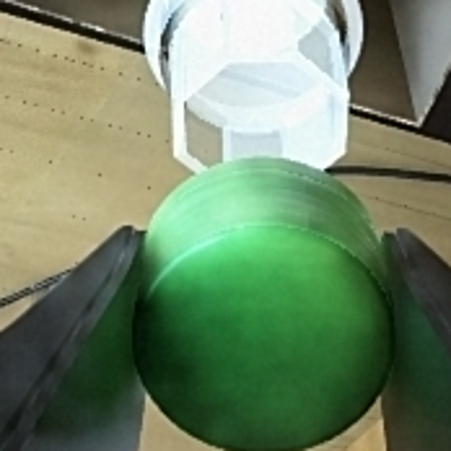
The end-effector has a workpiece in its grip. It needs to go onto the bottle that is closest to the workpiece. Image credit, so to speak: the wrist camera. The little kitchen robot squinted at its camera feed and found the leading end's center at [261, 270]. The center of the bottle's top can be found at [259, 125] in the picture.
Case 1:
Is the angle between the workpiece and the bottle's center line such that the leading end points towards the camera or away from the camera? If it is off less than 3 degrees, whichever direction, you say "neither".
Away

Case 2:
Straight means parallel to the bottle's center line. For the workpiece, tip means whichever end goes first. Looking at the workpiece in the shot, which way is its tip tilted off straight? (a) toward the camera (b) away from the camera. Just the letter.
b

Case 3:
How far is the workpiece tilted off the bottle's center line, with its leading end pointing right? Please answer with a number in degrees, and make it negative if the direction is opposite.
+1

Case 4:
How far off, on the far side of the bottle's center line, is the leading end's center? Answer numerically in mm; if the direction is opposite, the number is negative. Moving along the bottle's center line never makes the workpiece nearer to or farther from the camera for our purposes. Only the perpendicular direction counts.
+8
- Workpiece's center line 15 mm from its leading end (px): [264, 339]
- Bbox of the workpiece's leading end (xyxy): [140, 156, 384, 376]
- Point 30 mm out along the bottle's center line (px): [272, 318]
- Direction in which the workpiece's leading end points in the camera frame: [0.02, -0.39, 0.92]
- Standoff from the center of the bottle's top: 15 mm
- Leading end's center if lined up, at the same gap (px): [265, 212]
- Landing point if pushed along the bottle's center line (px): [256, 182]
